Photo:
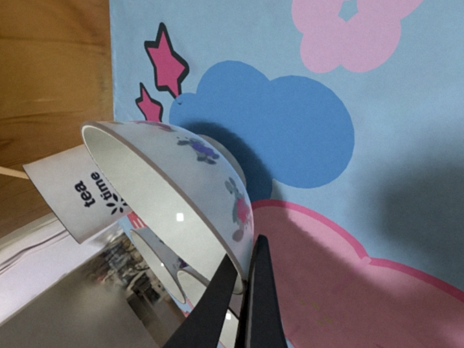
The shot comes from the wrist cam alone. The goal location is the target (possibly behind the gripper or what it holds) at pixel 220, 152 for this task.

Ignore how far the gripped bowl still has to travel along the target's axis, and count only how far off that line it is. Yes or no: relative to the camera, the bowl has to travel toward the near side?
Yes

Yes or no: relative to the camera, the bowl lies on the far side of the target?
Yes

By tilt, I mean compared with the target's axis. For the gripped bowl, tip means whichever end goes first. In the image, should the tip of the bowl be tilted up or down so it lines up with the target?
down

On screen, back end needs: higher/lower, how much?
Higher, 9°

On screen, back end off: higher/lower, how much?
Lower, 9°

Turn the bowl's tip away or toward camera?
away

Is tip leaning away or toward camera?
toward

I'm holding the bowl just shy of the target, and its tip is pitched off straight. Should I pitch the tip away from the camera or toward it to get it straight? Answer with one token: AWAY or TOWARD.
AWAY

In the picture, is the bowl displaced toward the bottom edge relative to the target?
Yes

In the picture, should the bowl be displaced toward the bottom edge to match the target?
No

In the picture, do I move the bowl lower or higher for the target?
Move it higher in the picture.
